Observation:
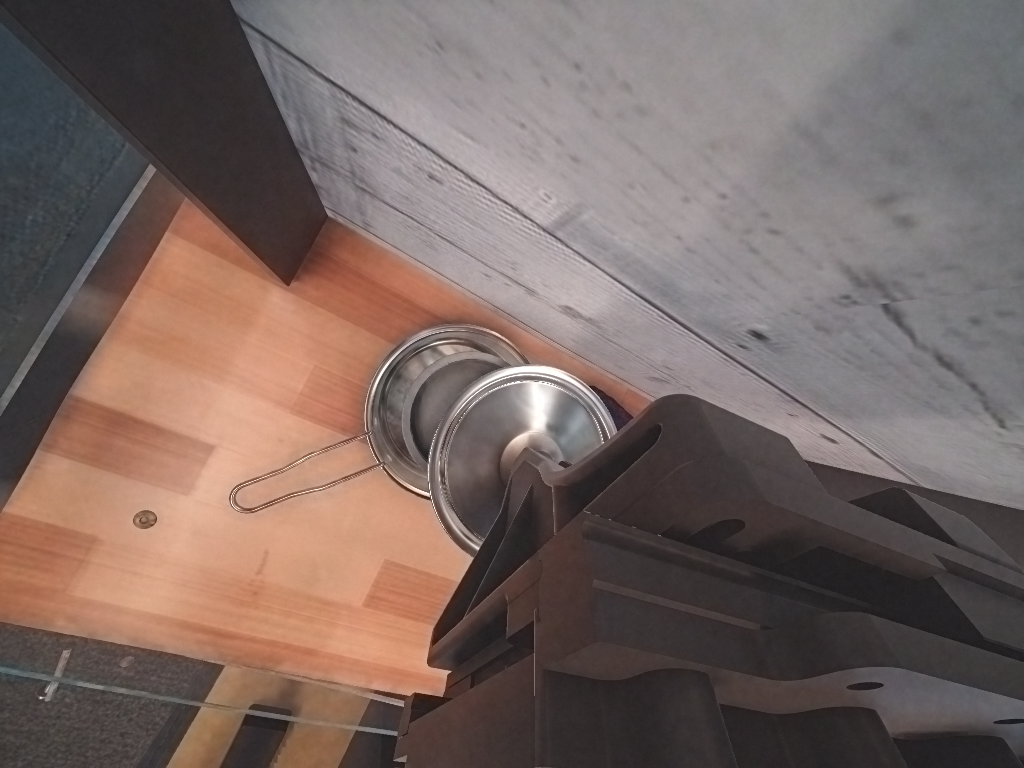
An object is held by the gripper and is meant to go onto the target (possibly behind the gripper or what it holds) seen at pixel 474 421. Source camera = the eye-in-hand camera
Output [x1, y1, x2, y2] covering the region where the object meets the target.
[330, 270, 710, 650]
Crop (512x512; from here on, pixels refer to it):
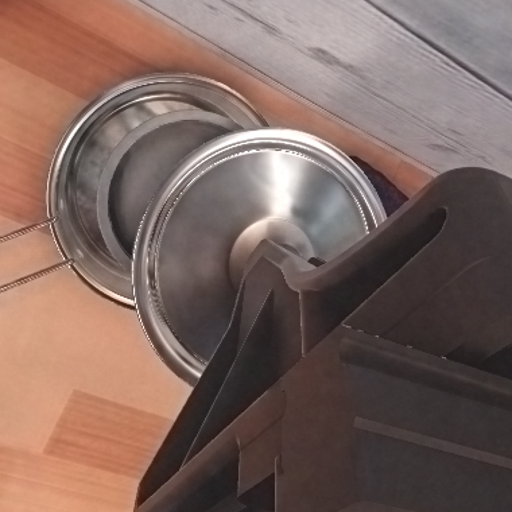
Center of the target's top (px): (195, 204)
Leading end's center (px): (269, 261)
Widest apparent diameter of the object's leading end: 239 px
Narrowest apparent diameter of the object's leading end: 222 px
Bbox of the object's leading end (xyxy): [149, 144, 374, 382]
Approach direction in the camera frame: [-0.30, -0.05, 0.95]
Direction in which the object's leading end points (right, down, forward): [-0.26, 0.04, 0.96]

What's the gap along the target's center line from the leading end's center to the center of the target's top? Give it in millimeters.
Unclear from nearly end-on: about 0 to 17 mm. A look from the side would settle it.
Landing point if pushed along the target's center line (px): (261, 255)
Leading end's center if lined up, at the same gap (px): (200, 207)

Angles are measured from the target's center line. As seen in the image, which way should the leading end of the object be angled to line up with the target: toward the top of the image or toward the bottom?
top

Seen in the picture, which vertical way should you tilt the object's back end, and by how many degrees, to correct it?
Down, 5°

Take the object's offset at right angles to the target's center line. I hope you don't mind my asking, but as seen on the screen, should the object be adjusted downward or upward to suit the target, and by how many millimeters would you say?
Upward, 21 mm

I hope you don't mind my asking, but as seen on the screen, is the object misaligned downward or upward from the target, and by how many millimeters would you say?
Downward, 21 mm
